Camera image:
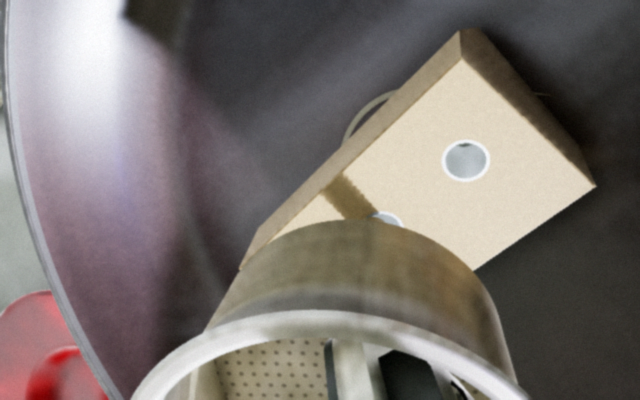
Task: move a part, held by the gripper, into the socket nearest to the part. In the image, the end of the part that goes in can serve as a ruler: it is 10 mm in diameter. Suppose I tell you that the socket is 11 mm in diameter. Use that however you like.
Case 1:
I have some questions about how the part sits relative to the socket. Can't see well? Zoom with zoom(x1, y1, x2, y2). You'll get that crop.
zoom(300, 170, 460, 330)
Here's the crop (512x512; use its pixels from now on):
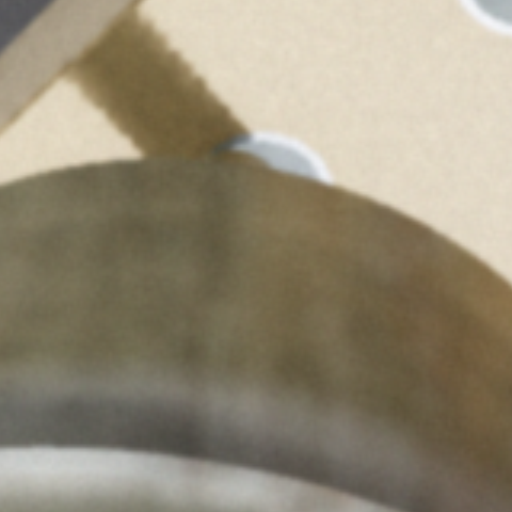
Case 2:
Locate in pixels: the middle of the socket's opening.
(265, 189)
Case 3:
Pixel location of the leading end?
(233, 198)
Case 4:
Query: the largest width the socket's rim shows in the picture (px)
116
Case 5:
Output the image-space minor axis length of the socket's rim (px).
94
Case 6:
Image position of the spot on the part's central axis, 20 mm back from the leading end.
(219, 300)
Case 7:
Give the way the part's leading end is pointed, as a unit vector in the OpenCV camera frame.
[0.14, -0.38, 0.91]
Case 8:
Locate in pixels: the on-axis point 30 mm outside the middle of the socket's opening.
(230, 396)
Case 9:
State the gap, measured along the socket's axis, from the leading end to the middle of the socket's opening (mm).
2
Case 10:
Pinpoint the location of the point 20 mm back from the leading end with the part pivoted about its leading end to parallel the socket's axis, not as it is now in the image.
(207, 331)
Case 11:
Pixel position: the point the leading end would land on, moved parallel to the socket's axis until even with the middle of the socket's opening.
(236, 183)
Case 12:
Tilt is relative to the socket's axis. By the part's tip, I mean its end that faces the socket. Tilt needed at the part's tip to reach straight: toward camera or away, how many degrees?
Toward, 10°
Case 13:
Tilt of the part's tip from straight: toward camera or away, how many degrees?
Away, 10°
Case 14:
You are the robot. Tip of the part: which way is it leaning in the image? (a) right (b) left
b
